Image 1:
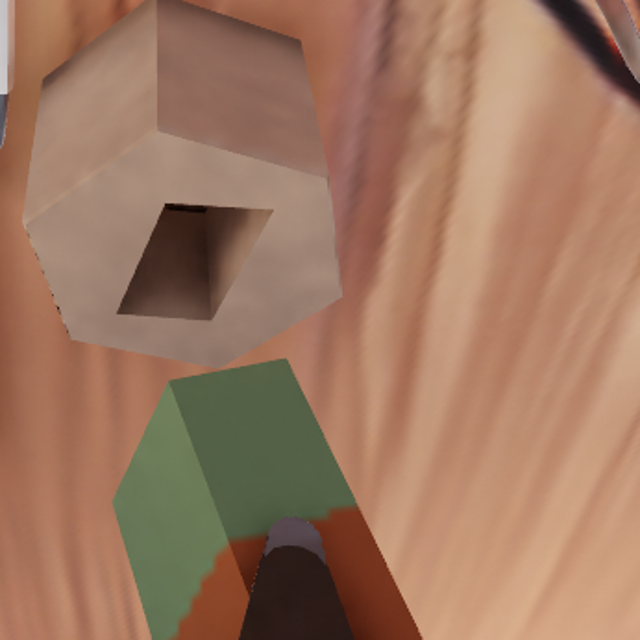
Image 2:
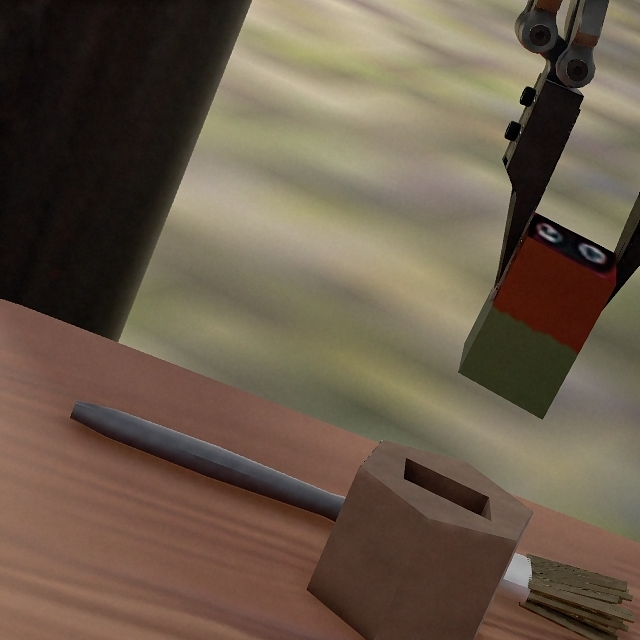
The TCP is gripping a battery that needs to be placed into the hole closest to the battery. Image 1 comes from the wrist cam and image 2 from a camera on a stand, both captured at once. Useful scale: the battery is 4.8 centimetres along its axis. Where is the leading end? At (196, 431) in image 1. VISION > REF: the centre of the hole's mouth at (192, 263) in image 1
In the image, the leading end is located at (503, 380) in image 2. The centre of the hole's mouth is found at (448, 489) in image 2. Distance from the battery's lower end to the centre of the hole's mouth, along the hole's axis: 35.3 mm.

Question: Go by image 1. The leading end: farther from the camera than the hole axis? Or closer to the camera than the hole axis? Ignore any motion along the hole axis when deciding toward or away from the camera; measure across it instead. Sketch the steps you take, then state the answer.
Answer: Image 1: leading end at (196, 431), hole at (192, 263)
Image 2: leading end at (503, 380), hole at (448, 489)
Let g be the gap along the axis, d the offset away from image 1's camera, and s the offset to the right in image 1
s ≈ -0.4 mm
In image 1 it looks 23.0 mm out along the axis: 0.69 g + 0.72 d = 23.0
In image 2 it looks 33.5 mm out along the axis: 0.94 g - 0.11 d - 0.33 s = 33.5
Solving: g = 35.3 mm, d = -1.9 mm
So: closer
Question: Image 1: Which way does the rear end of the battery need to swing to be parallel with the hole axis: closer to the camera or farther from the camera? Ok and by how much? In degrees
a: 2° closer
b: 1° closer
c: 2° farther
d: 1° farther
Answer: a
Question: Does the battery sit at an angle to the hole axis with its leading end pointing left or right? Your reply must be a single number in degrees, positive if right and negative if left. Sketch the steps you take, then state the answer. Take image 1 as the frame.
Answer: Leading end at (196, 431)
20 mm back along its center line: (243, 557)
If it were straight, that would be at (202, 563)
The difference has a component of 42.2 px right
At about 8.14 px/mm, that's 42.2 / 8.14 = 5.2 mm
Its rear end leans asin(5.2 / 20) = 15° that way, so its leading end points left
So: -15
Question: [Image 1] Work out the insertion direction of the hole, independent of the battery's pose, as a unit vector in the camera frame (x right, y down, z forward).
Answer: [-0.12, -0.68, 0.72]
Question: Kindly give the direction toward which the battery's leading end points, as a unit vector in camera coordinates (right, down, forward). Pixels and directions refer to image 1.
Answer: [-0.37, -0.67, 0.65]
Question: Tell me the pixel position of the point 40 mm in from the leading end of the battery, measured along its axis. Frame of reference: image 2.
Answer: (561, 268)
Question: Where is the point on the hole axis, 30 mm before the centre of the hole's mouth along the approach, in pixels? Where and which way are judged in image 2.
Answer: (489, 396)
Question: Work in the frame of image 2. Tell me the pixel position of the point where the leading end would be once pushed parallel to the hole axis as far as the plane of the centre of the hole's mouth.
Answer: (454, 490)
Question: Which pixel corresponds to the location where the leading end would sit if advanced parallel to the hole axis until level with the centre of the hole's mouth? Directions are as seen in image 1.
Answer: (189, 255)
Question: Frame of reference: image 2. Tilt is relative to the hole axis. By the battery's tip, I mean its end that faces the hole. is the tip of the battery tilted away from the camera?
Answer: yes
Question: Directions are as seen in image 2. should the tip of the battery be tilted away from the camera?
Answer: no
